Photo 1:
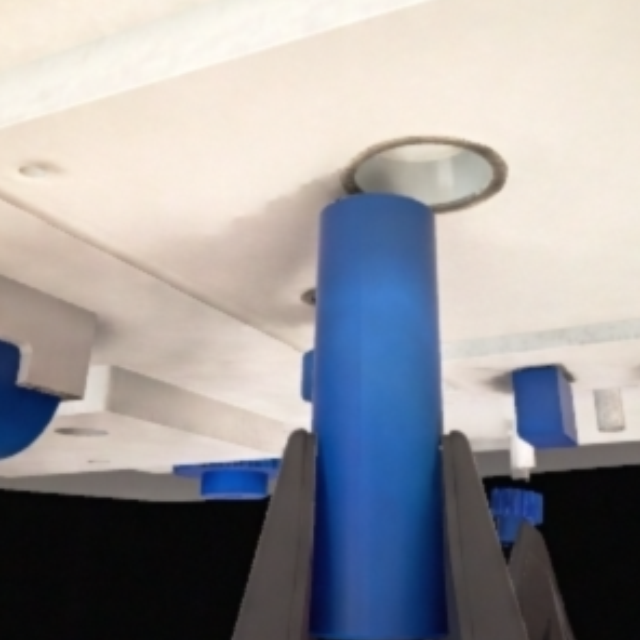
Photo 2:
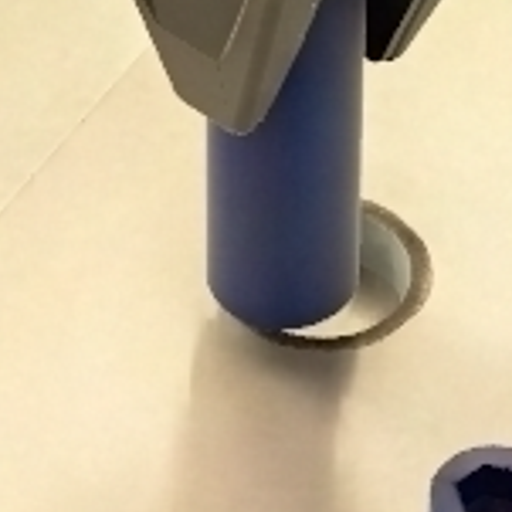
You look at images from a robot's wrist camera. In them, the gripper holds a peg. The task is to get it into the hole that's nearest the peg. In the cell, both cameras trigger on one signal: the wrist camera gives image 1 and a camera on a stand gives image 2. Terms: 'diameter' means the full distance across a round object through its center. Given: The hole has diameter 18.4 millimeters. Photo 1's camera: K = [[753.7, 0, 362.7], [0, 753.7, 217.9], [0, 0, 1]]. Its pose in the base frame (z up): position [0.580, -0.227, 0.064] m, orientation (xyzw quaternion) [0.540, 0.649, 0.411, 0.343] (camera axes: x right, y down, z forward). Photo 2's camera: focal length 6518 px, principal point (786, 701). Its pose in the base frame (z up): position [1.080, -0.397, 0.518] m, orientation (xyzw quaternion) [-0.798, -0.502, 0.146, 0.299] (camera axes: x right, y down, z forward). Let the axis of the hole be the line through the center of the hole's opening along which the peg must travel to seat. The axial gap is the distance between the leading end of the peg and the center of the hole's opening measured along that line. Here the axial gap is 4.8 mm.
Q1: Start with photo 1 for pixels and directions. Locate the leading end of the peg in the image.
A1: (377, 216)
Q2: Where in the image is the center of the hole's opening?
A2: (423, 179)
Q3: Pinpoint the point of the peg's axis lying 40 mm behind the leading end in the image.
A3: (377, 541)
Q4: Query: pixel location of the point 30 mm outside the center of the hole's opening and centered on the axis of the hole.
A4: (431, 404)
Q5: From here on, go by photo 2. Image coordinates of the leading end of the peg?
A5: (282, 275)
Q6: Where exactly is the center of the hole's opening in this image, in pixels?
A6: (321, 271)
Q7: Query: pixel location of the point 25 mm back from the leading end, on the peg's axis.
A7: (284, 108)
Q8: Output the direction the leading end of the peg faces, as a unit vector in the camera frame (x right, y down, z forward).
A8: [-0.07, 0.61, 0.79]
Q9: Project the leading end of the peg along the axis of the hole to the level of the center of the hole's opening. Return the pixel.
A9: (282, 307)
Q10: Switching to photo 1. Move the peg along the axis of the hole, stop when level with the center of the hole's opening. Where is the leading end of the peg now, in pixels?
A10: (376, 185)
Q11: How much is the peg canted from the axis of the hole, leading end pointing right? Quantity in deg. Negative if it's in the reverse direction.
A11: 0.4
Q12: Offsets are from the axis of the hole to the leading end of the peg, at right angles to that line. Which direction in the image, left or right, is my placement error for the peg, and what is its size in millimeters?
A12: Left, 6 mm
